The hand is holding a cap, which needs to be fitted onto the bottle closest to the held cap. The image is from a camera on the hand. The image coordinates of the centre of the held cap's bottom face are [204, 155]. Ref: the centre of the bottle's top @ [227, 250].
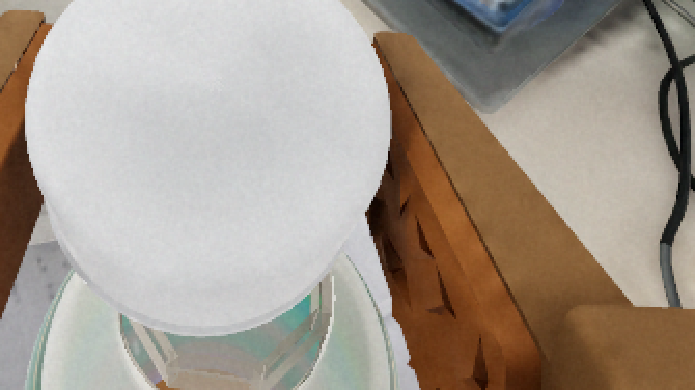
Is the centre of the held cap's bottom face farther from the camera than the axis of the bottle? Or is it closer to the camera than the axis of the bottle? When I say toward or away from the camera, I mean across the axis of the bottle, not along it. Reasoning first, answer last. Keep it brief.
Leading end at [204, 155], bottle at [227, 250]
Gap along the axis ≈ 15.6 mm
Pushed straight on, it lands at [201, 227]
Its miss has a component of 21.0 px farther from the camera
Scale that way ≈ 8.9 px/mm
Offset = 21.0 / 8.9 = 2.4 mm
Answer: farther
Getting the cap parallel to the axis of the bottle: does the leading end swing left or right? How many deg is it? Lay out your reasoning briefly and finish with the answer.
Leading end at [204, 155]
10 mm back along its center line: [208, 112]
If it were straight, that would be at [206, 95]
The difference has a component of 3.9 px right
At about 11.34 px/mm, that's 3.9 / 11.34 = 0.3 mm
Its back end leans asin(0.3 / 10) = 2° that way, so its leading end points left
Answer: 2 deg right
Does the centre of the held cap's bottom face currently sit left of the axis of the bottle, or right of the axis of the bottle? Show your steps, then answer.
Leading end at [204, 155], bottle at [227, 250]
Gap along the axis ≈ 15.6 mm
Pushed straight on, it lands at [201, 227]
Its miss has a component of 28.3 px left
Scale that way ≈ 8.68 px/mm
Offset = 28.3 / 8.68 = 3.3 mm
Answer: left
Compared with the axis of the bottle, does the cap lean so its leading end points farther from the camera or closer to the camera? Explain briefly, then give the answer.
Leading end at [204, 155]
10 mm back along its center line: [208, 112]
If it were straight, that would be at [206, 95]
The difference has a component of 15.8 px closer to the camera
At about 9.65 px/mm, that's 15.8 / 9.65 = 1.6 mm
Its back end leans asin(1.6 / 10) = 9° that way, so its leading end points farther from the camera
Answer: farther
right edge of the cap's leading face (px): [355, 169]
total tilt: 10 deg
